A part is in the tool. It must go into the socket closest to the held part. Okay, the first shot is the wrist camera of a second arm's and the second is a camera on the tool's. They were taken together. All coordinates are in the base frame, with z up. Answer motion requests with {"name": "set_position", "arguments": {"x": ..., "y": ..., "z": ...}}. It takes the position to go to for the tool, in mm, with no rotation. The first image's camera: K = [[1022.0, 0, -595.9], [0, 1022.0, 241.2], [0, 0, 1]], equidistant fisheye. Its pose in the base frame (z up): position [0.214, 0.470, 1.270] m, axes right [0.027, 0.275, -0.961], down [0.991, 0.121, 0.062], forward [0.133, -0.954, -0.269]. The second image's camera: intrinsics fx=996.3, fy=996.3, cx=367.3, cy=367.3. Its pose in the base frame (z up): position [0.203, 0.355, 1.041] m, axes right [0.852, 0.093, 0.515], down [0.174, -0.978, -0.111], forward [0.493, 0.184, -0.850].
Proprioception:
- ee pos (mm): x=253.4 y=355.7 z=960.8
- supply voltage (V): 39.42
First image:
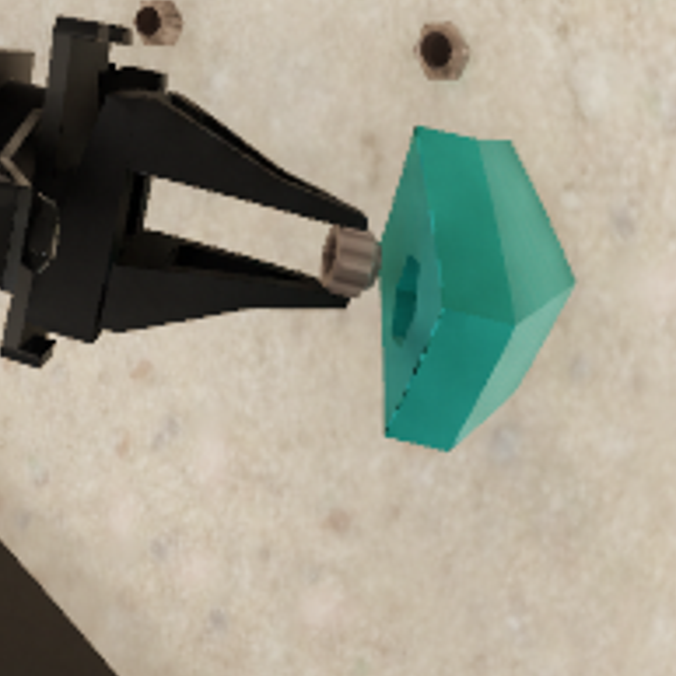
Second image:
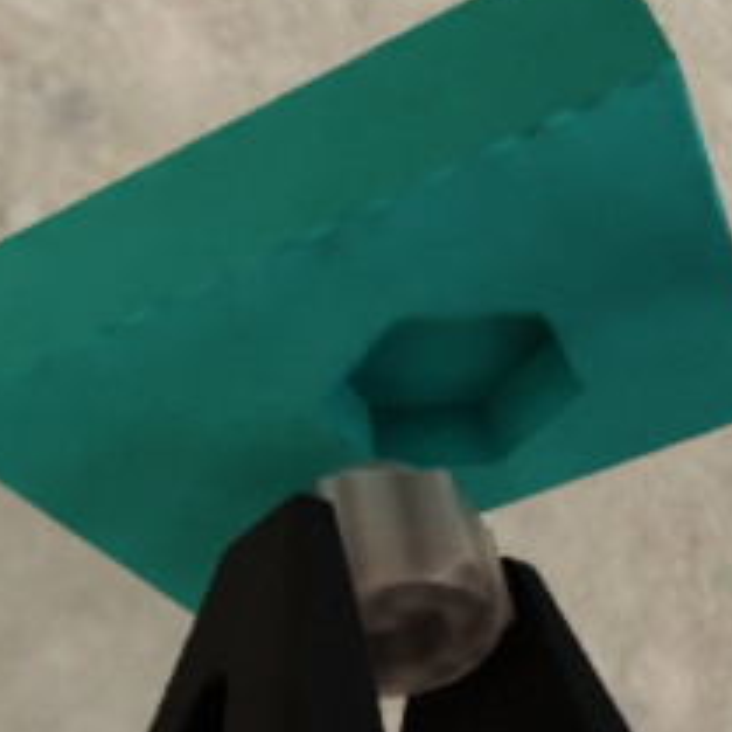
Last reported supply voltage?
39.42 V

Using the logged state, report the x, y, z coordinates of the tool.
x=253.4 y=355.7 z=960.8

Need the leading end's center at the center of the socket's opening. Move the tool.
{"name": "set_position", "arguments": {"x": 261.5, "y": 367.6, "z": 961.3}}
